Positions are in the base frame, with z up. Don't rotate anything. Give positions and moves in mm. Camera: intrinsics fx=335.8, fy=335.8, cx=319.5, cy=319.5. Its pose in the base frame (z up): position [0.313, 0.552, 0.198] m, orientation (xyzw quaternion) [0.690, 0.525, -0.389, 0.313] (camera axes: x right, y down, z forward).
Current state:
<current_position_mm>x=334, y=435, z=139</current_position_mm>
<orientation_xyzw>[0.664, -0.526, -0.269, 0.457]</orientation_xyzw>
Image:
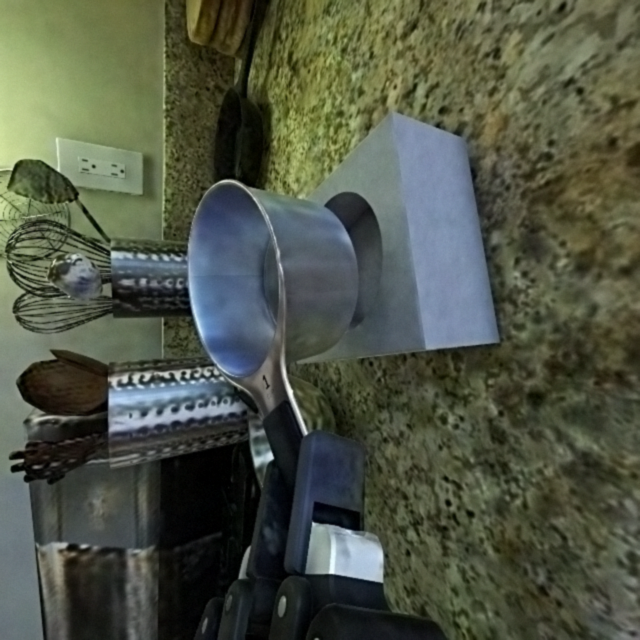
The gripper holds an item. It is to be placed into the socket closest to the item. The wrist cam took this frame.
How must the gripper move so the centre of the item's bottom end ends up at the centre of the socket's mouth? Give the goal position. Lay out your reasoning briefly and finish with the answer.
Now at x=334, y=435, z=139
Move by x=-15, y=-9, z=-29
x: 334 - 15 = 319
y: 435 - 9 = 426
z: 139 - 29 = 110
Answer: x=319, y=426, z=110
